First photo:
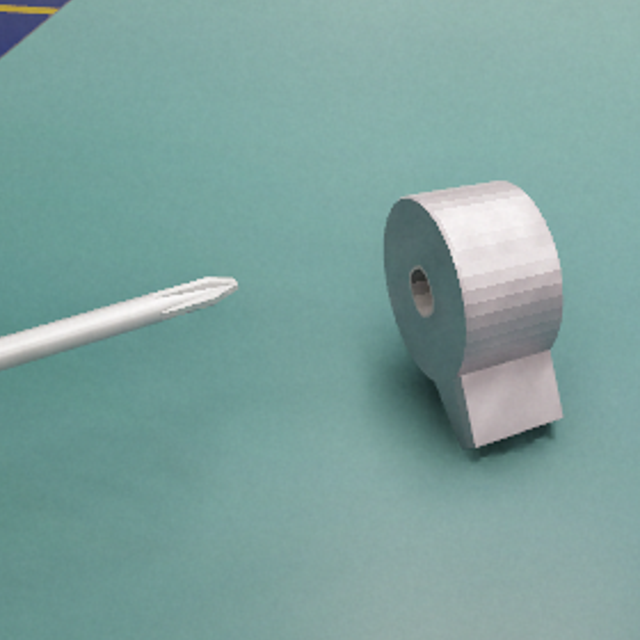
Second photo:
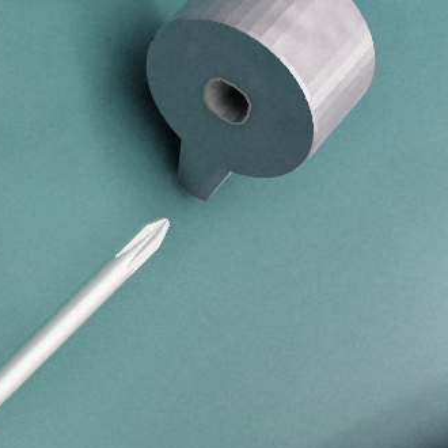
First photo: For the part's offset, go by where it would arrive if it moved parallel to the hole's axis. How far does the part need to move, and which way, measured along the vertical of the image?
7.4 mm toward the bottom
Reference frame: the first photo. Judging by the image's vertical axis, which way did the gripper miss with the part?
Up
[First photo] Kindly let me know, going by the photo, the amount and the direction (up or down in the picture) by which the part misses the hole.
Up, 7.4 mm
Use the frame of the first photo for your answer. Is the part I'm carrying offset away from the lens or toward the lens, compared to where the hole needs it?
It's offset toward the lens.
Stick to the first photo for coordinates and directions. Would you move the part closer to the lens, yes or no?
No
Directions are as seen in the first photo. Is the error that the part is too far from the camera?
No
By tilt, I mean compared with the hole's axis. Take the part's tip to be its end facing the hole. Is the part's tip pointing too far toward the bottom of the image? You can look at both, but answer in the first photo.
No
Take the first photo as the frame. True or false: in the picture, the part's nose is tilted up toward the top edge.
True
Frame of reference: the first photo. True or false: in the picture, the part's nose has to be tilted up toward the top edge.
False
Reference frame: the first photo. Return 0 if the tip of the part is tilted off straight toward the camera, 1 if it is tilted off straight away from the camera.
0
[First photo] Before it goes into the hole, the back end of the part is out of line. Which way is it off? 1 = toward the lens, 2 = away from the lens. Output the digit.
2
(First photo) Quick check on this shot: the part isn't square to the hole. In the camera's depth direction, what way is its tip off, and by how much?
Toward the camera, 4°
